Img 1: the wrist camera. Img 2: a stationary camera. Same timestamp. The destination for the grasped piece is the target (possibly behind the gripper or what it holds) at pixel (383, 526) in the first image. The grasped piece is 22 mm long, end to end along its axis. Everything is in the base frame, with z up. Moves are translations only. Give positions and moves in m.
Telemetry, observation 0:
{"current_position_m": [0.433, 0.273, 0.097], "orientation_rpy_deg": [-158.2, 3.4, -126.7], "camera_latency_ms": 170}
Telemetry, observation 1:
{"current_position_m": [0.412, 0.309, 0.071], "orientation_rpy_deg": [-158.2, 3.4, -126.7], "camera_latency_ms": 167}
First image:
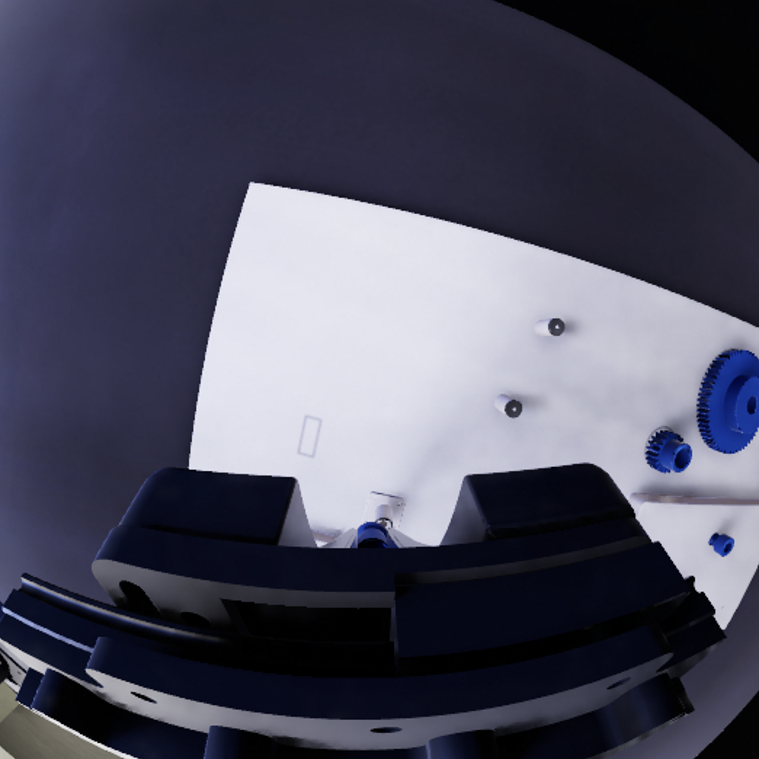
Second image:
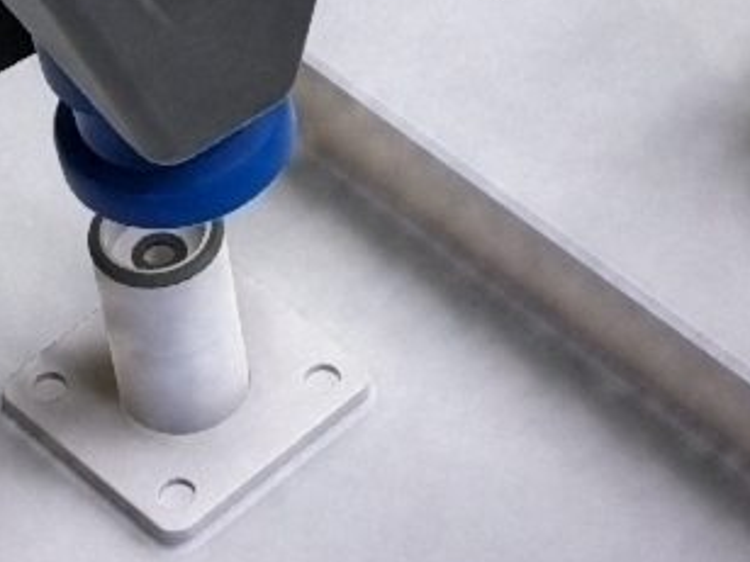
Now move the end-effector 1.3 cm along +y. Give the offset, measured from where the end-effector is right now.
[0.000, 0.013, 0.000]
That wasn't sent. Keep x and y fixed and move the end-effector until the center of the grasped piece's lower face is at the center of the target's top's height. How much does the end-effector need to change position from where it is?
[0.000, 0.000, -0.012]
